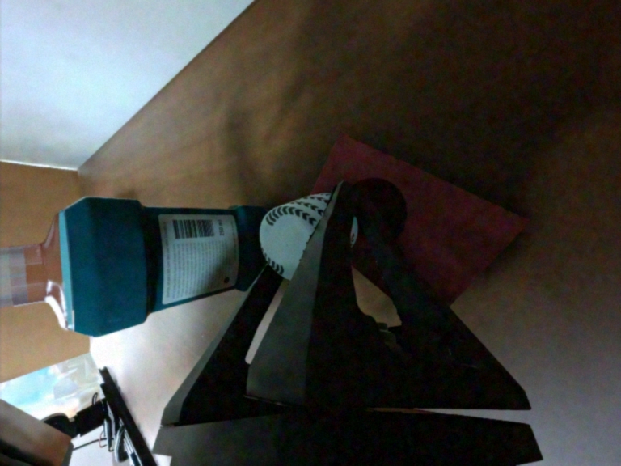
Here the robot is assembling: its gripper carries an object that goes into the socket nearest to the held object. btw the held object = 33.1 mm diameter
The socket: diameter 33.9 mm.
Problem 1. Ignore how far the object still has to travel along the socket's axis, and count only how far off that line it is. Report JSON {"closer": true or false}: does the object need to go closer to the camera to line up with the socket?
{"closer": true}
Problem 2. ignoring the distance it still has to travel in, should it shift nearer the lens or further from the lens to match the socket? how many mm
nearer the lens, 19 mm
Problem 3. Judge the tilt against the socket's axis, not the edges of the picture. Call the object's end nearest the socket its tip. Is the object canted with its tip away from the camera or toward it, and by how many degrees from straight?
Tip away from the camera, 4°
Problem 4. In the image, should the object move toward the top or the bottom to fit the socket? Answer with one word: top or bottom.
top
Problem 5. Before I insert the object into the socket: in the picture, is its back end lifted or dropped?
Dropped
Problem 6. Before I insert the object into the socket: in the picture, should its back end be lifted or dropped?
Lifted
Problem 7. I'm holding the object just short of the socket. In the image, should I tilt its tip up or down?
Down
